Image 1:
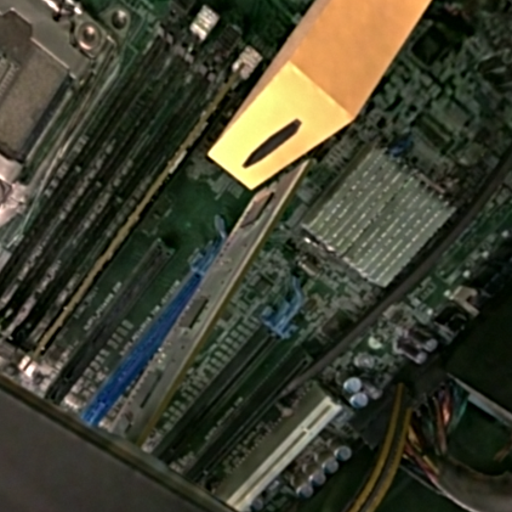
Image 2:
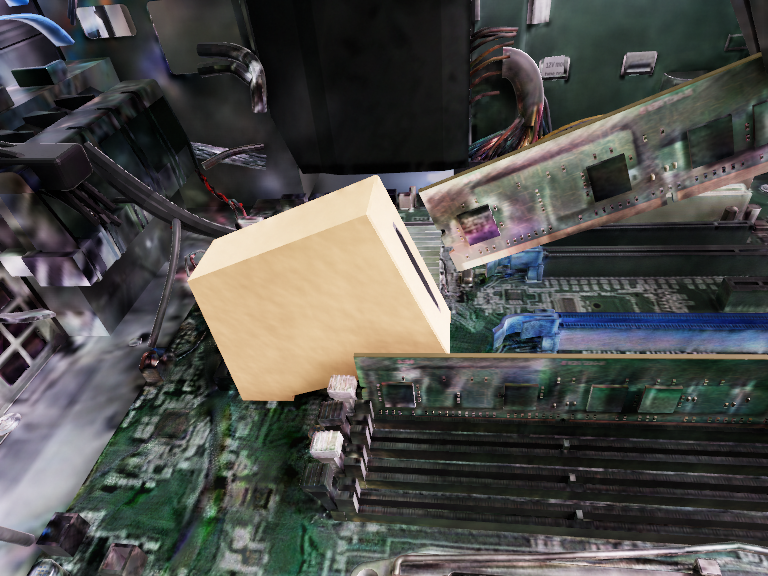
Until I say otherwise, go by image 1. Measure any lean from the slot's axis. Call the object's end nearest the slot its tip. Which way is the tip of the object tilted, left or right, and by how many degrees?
Left, 2 degrees
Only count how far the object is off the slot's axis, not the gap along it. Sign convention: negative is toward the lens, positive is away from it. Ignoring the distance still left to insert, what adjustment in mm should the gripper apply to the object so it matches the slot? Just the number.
3
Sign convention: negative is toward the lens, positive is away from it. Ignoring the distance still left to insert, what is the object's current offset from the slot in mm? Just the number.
-3
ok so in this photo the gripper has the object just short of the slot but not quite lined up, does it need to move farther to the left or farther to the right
farther to the left
